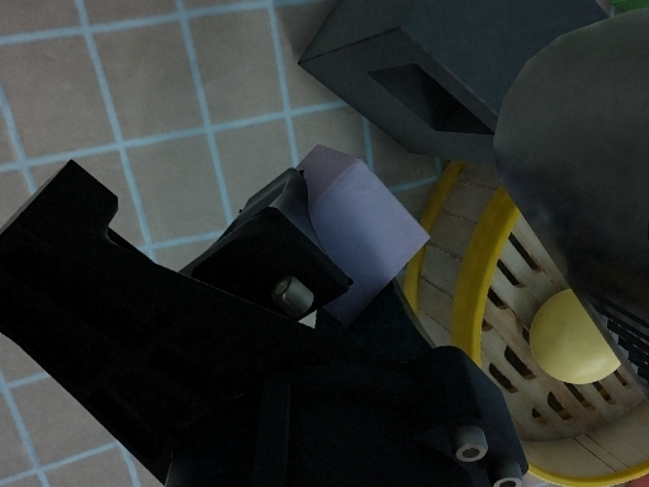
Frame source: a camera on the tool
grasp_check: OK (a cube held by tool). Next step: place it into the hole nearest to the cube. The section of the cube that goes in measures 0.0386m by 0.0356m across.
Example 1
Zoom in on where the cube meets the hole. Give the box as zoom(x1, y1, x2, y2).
zoom(240, 0, 630, 390)
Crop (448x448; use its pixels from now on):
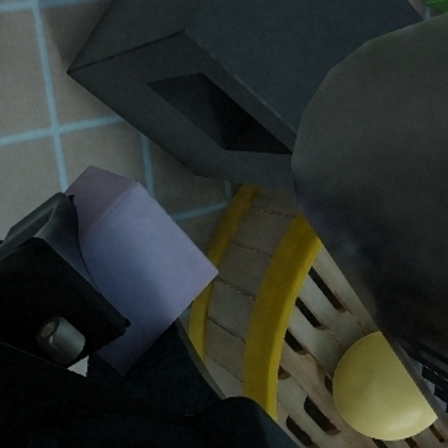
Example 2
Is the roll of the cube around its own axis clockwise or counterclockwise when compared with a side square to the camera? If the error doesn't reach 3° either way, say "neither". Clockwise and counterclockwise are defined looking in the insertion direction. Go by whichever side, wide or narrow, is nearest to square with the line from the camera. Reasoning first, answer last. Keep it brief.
Across its leading end, its midline runs from (112, 170) to (188, 253)
Square to the camera, that would run from (106, 171) to (197, 256)
So it's rolled about 26° clockwise
So: clockwise
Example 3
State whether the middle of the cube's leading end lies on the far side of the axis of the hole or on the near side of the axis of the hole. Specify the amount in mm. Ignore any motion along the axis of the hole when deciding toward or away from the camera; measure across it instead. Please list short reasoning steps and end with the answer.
Leading end at (152, 213), hole at (215, 116)
Gap along the axis ≈ 36.0 mm
Pushed straight in, it lands at (222, 107)
Its miss has a component of 11.9 px to the near side
Scale that way ≈ 1.07 px/mm
Offset = 11.9 / 1.07 = 11.1 mm
So: 11.1 mm to the near side
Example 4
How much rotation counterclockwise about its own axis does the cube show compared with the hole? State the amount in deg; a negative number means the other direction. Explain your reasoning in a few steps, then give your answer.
Across its leading end, its midline runs from (112, 170) to (188, 253)
Matched to the hole, that would run from (110, 169) to (190, 254)
So it's rolled about 4° clockwise
So: -4
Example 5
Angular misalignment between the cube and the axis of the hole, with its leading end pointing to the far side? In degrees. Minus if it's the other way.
5
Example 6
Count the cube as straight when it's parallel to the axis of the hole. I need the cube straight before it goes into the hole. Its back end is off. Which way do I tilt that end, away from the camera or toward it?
Away from the camera.
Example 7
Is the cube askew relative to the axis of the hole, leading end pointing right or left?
right
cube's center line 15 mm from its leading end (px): (116, 252)
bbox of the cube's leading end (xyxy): [88, 163, 222, 270]
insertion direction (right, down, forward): [0.55, -0.84, -0.04]
